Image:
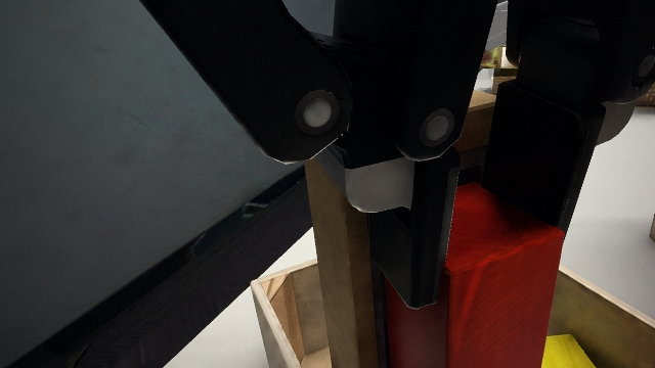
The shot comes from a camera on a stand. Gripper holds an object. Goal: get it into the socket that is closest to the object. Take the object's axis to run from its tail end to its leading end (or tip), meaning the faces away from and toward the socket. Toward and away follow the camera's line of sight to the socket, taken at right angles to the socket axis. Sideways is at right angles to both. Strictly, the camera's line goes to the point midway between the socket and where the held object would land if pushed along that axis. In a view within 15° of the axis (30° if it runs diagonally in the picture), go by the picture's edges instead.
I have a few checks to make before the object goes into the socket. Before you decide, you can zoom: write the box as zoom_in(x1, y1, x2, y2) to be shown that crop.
zoom_in(270, 48, 590, 368)
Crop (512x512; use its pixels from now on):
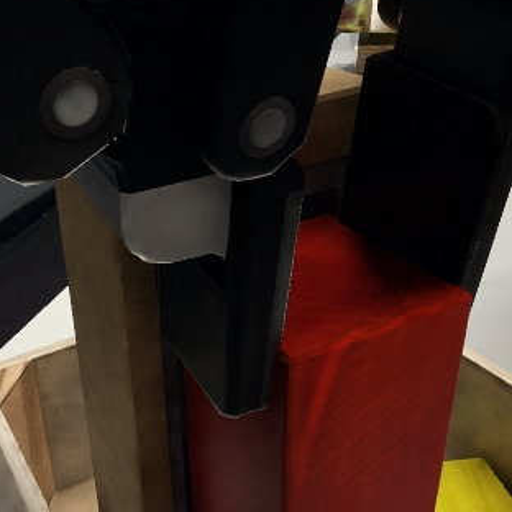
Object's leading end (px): (254, 374)
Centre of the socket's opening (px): (257, 362)
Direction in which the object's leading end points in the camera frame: [-0.36, -0.38, 0.85]
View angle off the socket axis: 50°

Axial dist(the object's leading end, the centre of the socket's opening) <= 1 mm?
Yes
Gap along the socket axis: 1 mm
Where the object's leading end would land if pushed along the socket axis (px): (251, 372)

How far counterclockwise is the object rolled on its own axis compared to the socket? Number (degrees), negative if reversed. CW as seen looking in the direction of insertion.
0

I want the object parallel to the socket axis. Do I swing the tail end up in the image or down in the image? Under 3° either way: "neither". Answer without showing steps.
neither

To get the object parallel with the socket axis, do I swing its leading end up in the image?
No

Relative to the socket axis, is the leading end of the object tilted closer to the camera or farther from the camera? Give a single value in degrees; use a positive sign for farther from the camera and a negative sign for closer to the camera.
0

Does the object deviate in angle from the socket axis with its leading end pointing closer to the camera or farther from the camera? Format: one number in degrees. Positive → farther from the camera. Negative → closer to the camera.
0
